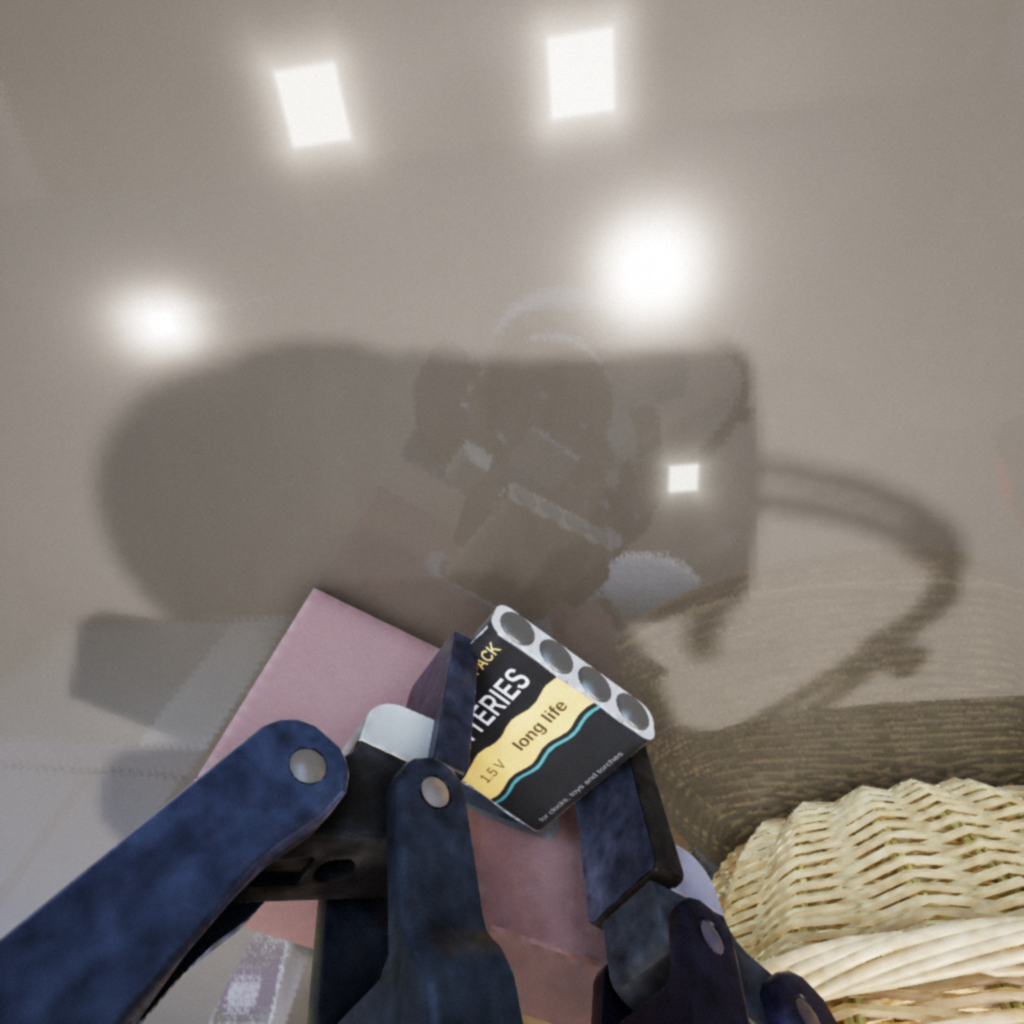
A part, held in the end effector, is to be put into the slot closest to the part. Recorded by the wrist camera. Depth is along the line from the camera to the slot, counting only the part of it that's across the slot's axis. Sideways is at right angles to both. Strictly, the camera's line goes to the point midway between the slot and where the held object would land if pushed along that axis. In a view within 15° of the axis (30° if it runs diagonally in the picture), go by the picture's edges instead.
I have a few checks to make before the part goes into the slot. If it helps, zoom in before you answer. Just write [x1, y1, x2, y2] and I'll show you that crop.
[340, 630, 640, 930]
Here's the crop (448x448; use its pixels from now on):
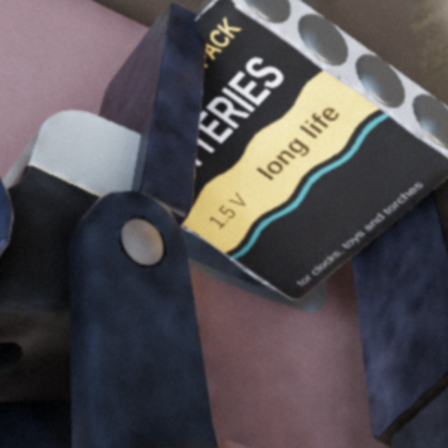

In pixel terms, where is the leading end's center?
[200, 210]

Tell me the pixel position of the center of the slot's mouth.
[189, 222]

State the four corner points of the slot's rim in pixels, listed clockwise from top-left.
[77, 140], [299, 237], [300, 304], [59, 204]

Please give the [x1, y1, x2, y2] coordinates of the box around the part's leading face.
[90, 123, 306, 298]

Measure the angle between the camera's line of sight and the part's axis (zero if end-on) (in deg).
45°

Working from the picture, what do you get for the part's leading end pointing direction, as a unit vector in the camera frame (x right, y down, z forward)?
[-0.56, 0.73, 0.39]

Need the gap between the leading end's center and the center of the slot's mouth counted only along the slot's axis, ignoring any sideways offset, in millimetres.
1.9 mm

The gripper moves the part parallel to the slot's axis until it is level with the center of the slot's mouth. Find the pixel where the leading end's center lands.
[194, 216]

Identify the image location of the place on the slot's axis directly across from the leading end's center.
[195, 216]

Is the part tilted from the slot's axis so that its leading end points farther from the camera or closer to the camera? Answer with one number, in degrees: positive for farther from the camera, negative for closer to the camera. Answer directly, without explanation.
-2

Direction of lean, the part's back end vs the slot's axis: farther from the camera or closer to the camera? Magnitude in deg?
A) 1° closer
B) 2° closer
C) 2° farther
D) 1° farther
C

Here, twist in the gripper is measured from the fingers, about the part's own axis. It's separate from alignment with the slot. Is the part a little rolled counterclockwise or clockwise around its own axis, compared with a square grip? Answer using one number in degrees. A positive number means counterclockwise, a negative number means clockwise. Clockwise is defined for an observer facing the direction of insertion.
-9

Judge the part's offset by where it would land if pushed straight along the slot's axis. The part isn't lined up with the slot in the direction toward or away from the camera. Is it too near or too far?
Too far

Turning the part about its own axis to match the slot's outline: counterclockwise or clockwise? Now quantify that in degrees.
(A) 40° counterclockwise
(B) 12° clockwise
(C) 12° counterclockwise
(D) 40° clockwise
C
